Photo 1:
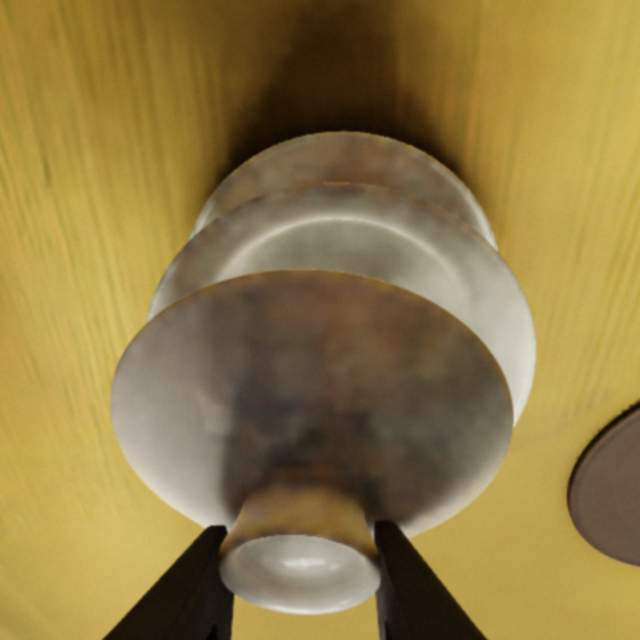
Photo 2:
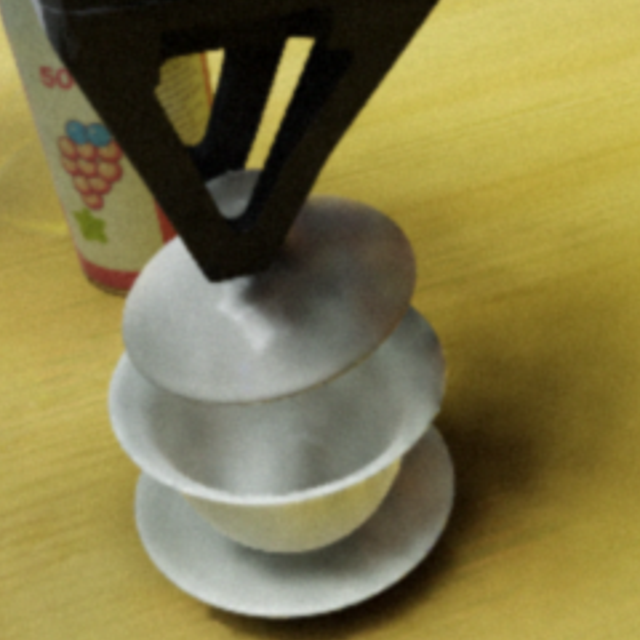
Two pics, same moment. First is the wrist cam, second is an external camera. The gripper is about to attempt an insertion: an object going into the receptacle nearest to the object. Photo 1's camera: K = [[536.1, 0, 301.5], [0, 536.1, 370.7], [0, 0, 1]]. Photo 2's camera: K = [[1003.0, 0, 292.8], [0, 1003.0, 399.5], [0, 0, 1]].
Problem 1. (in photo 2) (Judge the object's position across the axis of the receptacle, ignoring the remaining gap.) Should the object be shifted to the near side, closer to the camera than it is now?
Yes
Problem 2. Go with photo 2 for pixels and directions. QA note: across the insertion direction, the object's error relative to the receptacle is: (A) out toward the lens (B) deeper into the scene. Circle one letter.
B
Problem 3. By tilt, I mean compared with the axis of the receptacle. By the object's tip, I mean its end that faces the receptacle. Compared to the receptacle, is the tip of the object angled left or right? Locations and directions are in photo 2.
Right.
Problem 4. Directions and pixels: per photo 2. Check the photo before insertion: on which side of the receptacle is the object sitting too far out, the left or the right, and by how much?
The right, 1 mm
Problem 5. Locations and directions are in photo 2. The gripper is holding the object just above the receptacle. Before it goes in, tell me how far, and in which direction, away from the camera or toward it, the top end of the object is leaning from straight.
3 degrees, toward the camera
